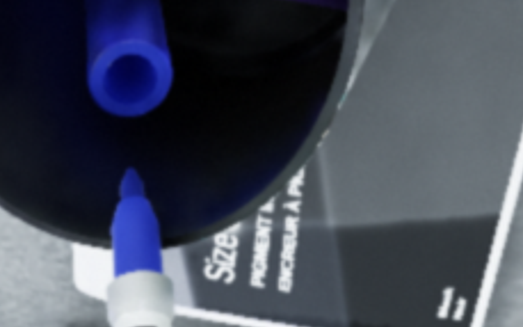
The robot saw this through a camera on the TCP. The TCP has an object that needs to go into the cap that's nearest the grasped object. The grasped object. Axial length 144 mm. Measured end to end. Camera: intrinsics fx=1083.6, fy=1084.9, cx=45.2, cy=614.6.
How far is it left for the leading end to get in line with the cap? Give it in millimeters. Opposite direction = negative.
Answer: -2

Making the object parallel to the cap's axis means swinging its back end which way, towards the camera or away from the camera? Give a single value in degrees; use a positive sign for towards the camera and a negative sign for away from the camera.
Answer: 18

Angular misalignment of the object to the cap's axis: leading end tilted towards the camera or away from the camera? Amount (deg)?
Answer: towards, 18°
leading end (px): (130, 170)
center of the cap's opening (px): (130, 79)
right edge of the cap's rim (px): (155, 75)
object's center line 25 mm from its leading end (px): (140, 299)
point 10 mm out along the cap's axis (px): (133, 112)
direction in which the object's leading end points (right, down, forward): [-0.05, -0.97, 0.22]
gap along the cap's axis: 26 mm
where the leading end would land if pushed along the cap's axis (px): (122, 81)
